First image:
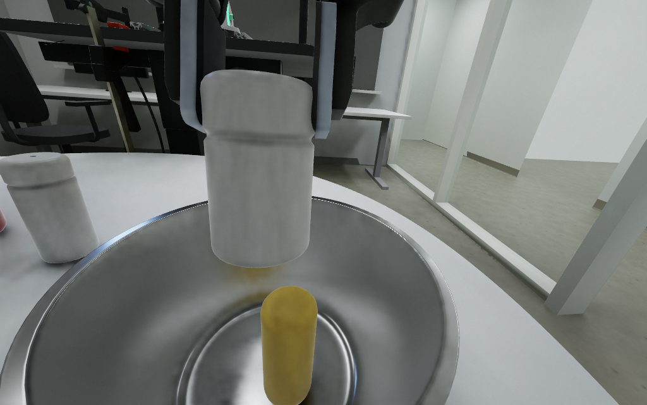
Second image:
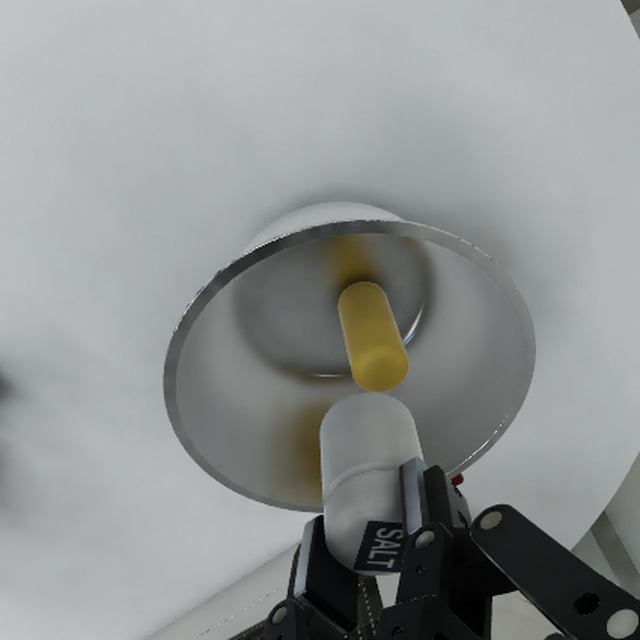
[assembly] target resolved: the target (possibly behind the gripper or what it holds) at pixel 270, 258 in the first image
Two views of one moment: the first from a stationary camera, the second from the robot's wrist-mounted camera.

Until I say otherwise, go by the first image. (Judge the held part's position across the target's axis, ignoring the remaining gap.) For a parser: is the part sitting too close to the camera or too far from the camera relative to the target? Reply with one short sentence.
It is too close to the camera.
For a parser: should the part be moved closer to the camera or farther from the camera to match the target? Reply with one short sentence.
It should be moved farther from the camera.
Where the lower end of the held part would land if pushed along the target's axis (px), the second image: (362, 408)
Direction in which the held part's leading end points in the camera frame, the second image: [-0.21, -0.53, 0.82]
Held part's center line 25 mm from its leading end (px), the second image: (373, 472)
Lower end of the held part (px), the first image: (262, 245)
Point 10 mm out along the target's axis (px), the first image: (270, 239)
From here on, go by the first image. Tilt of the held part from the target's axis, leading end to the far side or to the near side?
Near side
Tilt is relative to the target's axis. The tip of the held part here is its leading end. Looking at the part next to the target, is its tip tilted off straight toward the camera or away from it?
Its tip is tilted off toward the camera.
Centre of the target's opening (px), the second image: (356, 396)
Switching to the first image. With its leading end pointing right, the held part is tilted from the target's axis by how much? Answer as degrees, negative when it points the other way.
-1
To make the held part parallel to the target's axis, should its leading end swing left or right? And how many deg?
1 degree right
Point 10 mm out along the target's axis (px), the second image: (360, 413)
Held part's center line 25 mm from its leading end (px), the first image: (262, 184)
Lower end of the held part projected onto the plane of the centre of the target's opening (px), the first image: (263, 268)
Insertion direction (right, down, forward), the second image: [-0.28, -0.62, 0.74]
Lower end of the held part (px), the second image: (367, 428)
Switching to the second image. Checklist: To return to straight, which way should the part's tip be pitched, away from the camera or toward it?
The tip should be pitched 7° toward the camera.
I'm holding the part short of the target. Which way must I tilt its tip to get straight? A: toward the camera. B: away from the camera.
A
